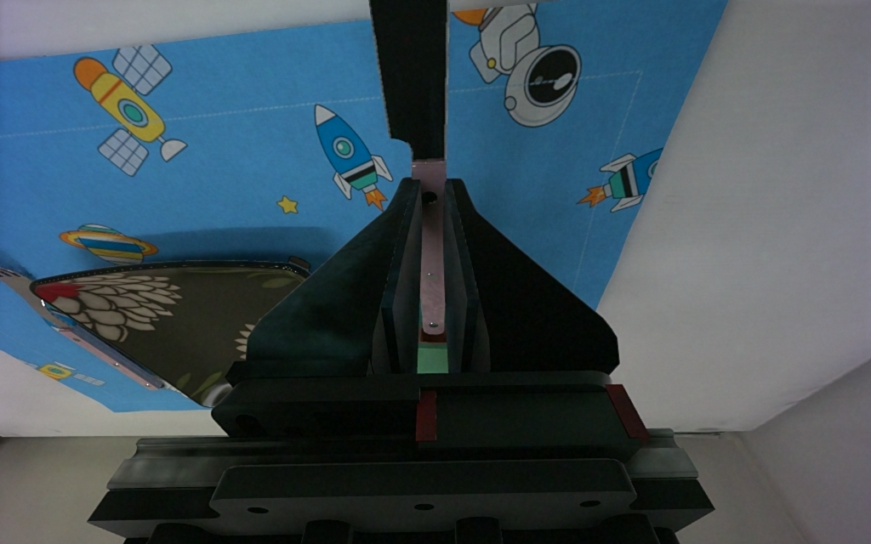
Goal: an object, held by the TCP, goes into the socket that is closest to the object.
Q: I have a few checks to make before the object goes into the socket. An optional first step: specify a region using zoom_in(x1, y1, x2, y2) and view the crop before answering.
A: zoom_in(390, 260, 490, 360)
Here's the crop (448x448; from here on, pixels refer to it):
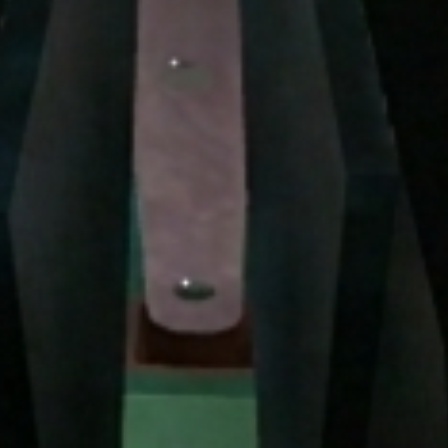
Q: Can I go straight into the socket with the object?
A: Not yet. Tilt the object's tail end 8.0° further from the camera, pivoting on its leading end. Then push it straight in.
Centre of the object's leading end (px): [196, 313]
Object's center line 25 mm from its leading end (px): [193, 217]
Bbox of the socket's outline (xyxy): [133, 300, 263, 369]
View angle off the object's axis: 28.2°
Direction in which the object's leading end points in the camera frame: [0.01, 0.63, 0.78]
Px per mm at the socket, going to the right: 7.2
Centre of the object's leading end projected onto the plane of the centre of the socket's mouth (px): [197, 324]
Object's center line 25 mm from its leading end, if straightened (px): [191, 195]
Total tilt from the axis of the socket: 8.0°
